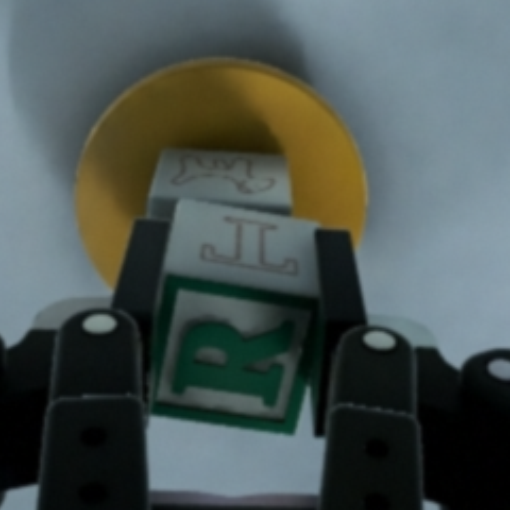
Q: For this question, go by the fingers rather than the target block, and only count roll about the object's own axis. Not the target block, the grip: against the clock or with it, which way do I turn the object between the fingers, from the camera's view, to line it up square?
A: against
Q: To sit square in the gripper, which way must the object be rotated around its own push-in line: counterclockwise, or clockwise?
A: It must be rotated counterclockwise, by 7 degrees.
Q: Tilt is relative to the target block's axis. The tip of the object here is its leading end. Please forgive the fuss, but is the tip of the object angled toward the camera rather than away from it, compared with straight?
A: Yes
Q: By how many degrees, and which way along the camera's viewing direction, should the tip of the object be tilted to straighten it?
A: 2° away from the camera
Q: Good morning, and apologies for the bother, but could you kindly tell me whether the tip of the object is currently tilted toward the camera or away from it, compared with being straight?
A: Toward
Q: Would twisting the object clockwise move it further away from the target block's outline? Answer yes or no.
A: Yes
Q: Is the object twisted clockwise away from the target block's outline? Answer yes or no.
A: Yes
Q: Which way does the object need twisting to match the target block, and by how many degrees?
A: Counterclockwise, 7°
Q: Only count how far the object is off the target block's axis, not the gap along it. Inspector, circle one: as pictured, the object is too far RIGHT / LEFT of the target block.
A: Right
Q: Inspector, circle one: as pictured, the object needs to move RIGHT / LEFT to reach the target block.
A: Left
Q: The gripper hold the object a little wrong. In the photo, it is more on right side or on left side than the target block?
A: Right side
